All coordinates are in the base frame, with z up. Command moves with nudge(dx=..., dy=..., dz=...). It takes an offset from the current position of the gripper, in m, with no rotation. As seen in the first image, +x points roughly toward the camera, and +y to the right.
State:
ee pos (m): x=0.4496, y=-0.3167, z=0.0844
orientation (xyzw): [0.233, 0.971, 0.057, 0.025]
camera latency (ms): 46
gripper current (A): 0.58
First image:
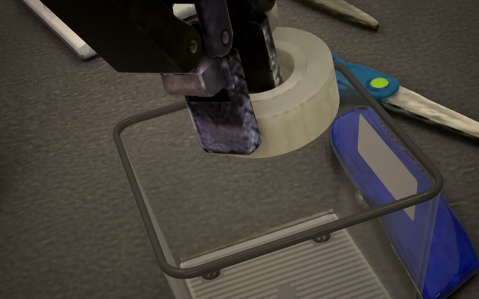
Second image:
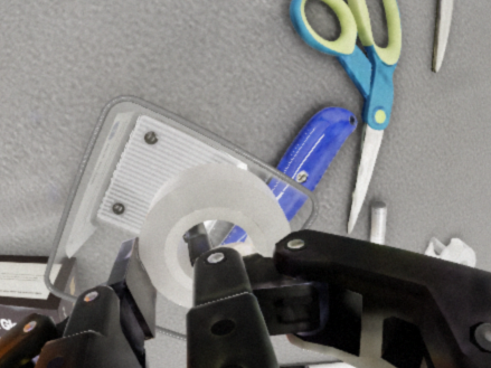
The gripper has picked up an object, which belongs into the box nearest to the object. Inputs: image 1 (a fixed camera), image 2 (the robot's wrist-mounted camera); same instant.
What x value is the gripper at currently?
0.4496
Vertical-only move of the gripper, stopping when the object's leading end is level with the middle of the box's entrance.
nudge(dx=0.0000, dy=0.0000, dz=-0.0053)
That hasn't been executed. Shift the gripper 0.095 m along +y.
nudge(dx=0.0000, dy=0.0950, dz=0.0000)
